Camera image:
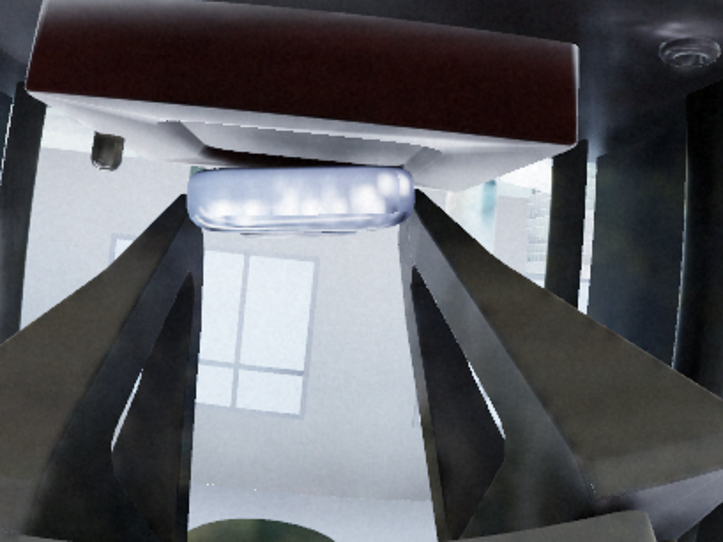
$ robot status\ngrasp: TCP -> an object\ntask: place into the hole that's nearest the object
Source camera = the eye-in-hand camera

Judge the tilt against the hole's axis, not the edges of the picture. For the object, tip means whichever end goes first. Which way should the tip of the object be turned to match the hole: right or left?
Right
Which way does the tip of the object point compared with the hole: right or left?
Left
